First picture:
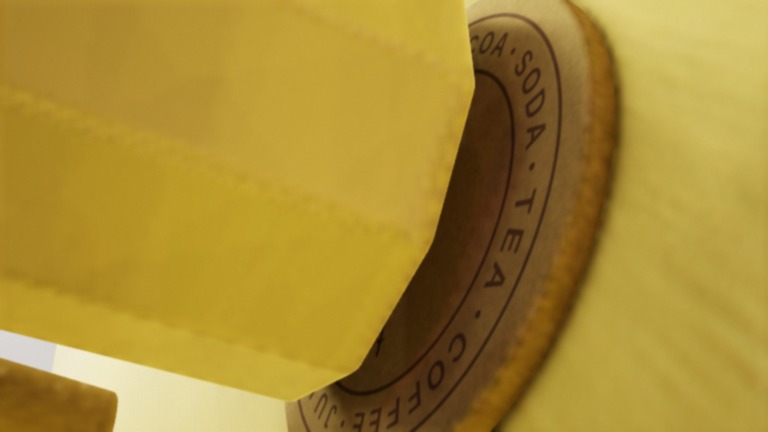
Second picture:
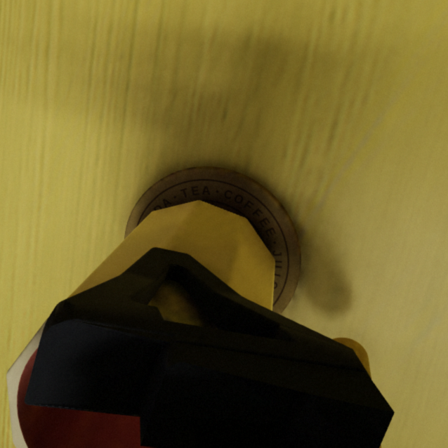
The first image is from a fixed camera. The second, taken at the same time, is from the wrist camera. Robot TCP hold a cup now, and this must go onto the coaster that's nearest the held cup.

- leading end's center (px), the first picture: [362, 188]
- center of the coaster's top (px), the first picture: [405, 227]
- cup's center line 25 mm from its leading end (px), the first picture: [235, 141]
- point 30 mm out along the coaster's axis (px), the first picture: [258, 162]
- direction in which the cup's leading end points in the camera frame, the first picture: [0.88, 0.32, 0.35]
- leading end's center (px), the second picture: [198, 273]
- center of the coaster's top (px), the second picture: [208, 257]
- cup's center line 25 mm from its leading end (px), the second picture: [187, 298]
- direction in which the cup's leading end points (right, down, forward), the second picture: [0.15, -0.23, 0.96]
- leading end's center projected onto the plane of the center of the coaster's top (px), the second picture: [203, 267]
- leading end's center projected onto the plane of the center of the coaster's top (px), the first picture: [402, 206]
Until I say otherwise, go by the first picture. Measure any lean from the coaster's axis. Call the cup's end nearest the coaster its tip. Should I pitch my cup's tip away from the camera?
Yes.
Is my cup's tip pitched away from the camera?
No.
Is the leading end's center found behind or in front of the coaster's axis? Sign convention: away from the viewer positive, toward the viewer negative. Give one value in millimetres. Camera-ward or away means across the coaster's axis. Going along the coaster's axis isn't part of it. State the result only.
5.6
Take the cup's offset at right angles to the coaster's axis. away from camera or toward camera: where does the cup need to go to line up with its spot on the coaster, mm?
toward camera, 5.6 mm
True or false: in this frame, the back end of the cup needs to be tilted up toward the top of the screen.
True
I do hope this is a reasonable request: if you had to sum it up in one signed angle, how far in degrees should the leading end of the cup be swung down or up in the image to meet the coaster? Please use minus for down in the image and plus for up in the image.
-4°
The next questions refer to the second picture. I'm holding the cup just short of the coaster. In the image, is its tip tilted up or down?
Up
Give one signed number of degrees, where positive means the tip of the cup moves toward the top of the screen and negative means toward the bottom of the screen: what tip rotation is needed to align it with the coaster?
-2
